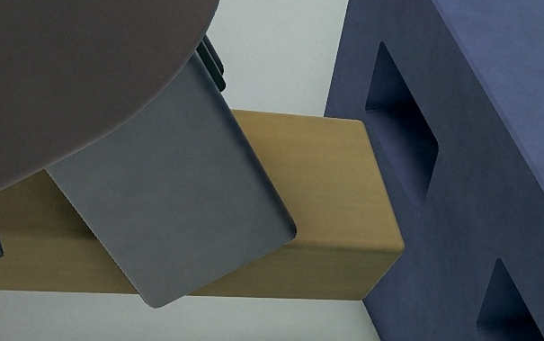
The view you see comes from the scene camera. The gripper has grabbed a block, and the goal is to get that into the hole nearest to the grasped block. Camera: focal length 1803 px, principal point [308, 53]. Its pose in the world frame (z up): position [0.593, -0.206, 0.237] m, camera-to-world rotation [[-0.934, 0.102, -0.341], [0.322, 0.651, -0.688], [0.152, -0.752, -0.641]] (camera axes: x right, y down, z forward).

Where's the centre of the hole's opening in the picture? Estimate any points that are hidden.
[400, 127]
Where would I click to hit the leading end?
[364, 210]
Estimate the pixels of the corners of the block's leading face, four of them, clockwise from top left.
[365, 117], [409, 250], [363, 304], [322, 173]
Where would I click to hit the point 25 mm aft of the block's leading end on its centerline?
[221, 201]
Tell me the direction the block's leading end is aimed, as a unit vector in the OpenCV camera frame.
[0.86, 0.09, 0.50]
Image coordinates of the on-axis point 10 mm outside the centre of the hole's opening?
[343, 134]
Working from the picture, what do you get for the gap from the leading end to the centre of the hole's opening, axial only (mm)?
12.5
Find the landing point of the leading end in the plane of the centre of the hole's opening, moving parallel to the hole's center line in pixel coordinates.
[437, 199]
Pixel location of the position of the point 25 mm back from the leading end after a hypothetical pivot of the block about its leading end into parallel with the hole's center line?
[210, 232]
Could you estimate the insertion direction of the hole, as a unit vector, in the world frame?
[-1.00, 0.00, 0.00]
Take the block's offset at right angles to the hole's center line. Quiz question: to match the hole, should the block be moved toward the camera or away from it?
Away from it
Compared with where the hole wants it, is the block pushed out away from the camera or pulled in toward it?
Pulled in
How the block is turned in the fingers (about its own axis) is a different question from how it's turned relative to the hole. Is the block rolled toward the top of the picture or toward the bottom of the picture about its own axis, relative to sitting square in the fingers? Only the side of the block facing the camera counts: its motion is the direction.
Down
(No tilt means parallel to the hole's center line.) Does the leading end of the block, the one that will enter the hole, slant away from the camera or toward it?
away
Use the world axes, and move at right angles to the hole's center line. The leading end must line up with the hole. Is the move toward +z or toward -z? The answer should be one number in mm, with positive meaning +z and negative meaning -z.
0.1
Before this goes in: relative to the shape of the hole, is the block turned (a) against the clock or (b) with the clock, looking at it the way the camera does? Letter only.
b
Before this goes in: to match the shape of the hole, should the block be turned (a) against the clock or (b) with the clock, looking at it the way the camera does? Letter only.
a
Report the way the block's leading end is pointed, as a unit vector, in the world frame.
[-0.97, 0.00, -0.26]
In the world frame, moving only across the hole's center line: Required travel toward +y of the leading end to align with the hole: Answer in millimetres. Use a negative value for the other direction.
-16.6
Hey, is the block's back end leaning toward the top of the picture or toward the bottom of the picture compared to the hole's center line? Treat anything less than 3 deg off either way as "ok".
Up
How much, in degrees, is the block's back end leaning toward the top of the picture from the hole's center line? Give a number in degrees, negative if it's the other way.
10.0
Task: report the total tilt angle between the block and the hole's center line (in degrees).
14.9
